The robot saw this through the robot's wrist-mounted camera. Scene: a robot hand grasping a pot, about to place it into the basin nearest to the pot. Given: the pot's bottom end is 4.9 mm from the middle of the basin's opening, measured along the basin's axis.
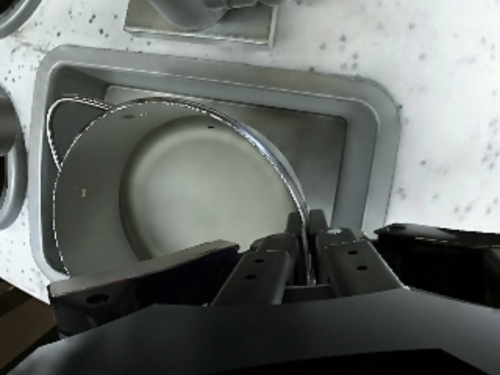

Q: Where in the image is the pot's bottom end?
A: (207, 212)
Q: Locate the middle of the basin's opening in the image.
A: (174, 206)
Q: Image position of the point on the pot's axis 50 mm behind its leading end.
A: (172, 241)
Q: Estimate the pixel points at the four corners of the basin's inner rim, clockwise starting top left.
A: (50, 60), (380, 103), (334, 340), (43, 263)
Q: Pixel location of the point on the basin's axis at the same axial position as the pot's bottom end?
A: (171, 208)
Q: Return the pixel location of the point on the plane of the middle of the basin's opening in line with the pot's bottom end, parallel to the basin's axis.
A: (209, 210)
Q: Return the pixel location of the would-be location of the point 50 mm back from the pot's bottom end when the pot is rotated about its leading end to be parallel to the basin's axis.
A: (177, 242)
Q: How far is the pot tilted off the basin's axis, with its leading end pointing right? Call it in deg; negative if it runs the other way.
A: 3
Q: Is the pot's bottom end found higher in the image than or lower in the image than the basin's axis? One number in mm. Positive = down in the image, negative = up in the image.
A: 1
